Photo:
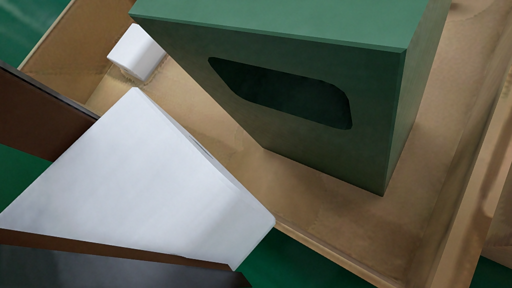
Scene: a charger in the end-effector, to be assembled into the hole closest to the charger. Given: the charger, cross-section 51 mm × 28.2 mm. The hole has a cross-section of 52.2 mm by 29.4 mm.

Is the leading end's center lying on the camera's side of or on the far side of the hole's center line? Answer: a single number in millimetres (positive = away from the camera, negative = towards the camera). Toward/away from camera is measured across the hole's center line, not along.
-16.4
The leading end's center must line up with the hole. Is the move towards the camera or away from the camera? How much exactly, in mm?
away, 16.4 mm
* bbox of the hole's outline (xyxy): [200, 53, 354, 134]
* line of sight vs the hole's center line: 68°
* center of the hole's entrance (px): (276, 93)
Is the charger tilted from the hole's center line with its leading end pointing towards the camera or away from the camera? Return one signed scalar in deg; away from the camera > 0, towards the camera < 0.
-4
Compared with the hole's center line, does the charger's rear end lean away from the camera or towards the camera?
away
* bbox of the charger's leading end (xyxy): [136, 86, 276, 218]
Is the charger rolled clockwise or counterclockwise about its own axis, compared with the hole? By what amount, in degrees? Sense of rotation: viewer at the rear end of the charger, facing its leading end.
counterclockwise, 7°
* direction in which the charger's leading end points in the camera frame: [0.68, -0.73, 0.12]
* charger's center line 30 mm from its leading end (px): (114, 235)
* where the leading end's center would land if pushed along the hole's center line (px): (253, 54)
